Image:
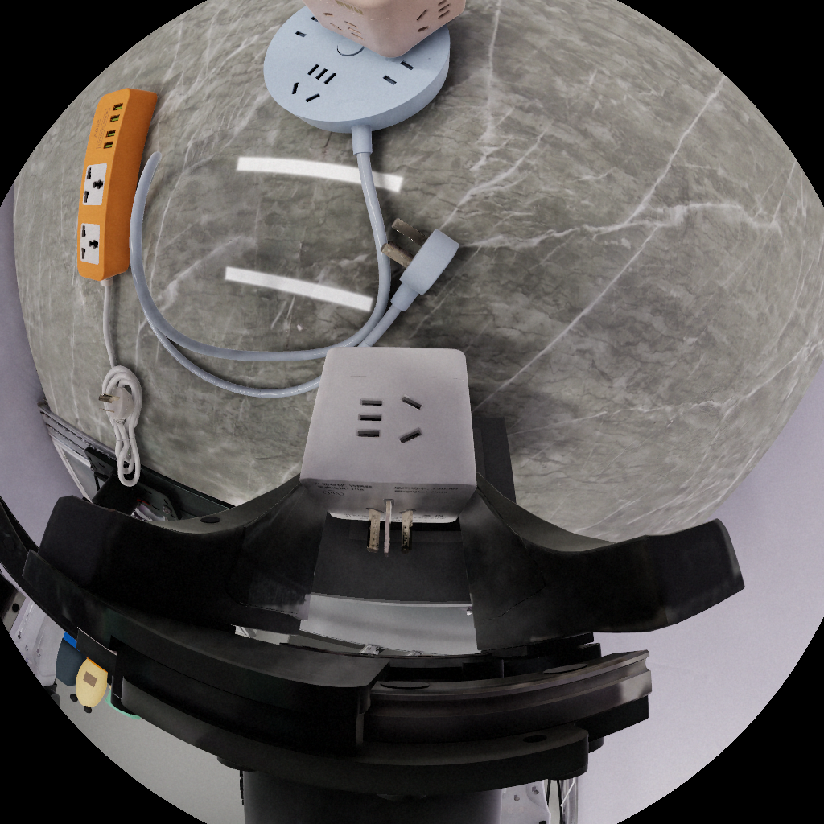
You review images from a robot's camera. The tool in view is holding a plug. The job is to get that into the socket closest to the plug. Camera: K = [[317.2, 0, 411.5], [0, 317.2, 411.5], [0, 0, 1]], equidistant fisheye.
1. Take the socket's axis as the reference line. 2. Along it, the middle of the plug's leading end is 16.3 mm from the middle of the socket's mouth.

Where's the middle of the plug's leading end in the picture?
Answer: (396, 467)

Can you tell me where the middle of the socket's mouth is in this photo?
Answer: (420, 480)

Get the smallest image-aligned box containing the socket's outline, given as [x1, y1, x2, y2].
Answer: [361, 435, 478, 530]

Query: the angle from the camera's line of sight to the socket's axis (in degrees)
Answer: 25 degrees

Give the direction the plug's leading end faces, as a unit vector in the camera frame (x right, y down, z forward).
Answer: [-0.01, 0.52, 0.85]

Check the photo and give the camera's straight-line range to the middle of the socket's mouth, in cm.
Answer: 18.0 cm

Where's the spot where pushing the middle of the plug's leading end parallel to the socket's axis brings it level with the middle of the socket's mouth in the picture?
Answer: (398, 480)

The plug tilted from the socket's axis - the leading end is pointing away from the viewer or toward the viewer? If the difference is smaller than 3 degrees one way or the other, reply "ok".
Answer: away

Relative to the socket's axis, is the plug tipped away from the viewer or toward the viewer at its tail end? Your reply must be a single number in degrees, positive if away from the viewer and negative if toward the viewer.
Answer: -6

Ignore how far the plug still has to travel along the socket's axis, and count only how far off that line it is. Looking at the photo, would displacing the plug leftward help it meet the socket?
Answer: No

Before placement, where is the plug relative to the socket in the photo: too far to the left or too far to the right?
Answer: It's too far to the left.

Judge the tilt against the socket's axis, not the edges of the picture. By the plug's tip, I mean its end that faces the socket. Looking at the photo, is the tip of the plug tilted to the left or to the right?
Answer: To the left.

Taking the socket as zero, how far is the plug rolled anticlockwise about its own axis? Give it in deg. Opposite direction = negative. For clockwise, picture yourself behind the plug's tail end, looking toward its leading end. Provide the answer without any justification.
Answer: 0

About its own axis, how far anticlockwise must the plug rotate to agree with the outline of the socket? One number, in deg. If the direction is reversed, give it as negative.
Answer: 0
